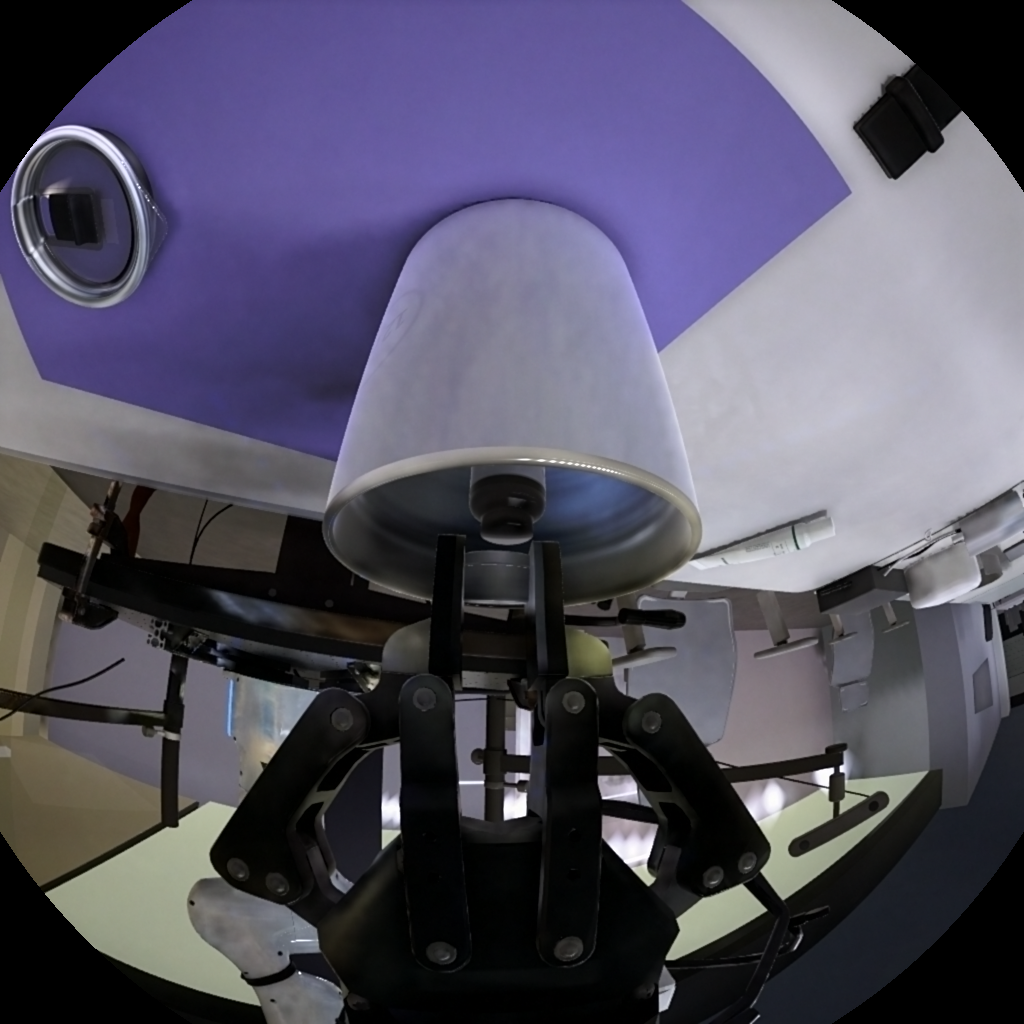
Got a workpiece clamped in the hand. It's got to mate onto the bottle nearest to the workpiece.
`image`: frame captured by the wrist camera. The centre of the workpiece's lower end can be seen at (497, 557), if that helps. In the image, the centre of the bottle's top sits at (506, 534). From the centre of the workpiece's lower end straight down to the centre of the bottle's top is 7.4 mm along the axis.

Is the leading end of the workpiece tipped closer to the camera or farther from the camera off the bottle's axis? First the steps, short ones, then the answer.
If it were straight, the workpiece would be seen about 69° from end-on
It's seen about 80° from end-on
Its rear end leans 80 - 69 = 11° farther from the camera, so its leading end points closer to the camera
So: closer

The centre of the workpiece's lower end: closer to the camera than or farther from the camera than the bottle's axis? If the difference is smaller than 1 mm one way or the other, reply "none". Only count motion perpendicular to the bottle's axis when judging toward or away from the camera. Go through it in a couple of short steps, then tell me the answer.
Leading end at (497, 557), bottle at (506, 534)
Gap along the axis ≈ 7.4 mm
Pushed straight on, it lands at (498, 534)
Its miss has a component of 0.2 px farther from the camera
Scale that way ≈ 1.35 px/mm
Offset = 0.2 / 1.35 = 0.1 mm
So: none
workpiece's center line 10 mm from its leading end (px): (496, 590)
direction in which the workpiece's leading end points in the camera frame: [0.02, -0.96, 0.28]
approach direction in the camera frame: [0.01, -0.89, 0.46]
